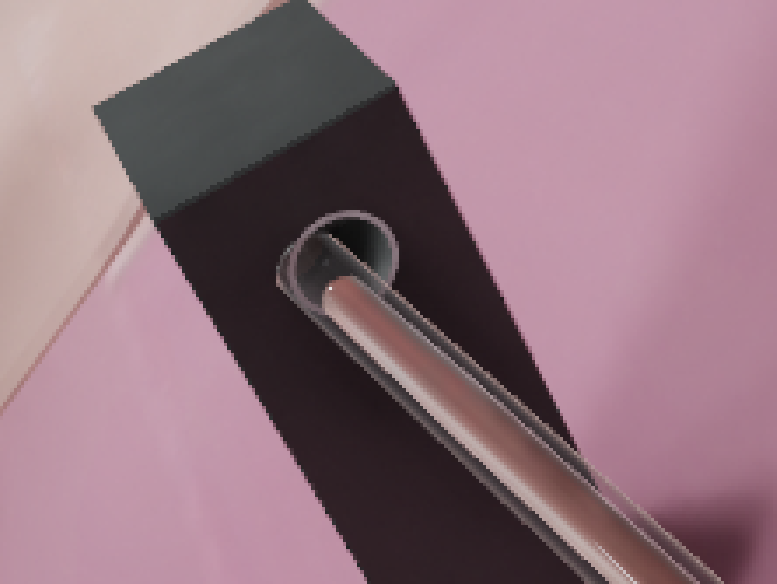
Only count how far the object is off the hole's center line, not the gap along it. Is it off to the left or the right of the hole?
left
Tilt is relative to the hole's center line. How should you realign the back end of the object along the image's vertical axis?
Tilt it up
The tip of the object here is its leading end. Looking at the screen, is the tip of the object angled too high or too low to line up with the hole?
Too high
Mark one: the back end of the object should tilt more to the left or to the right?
left
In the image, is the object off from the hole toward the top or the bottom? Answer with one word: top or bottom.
top
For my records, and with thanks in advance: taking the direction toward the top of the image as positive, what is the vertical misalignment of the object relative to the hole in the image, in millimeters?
+3.9 mm
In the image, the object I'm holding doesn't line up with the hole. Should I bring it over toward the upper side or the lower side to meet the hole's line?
lower
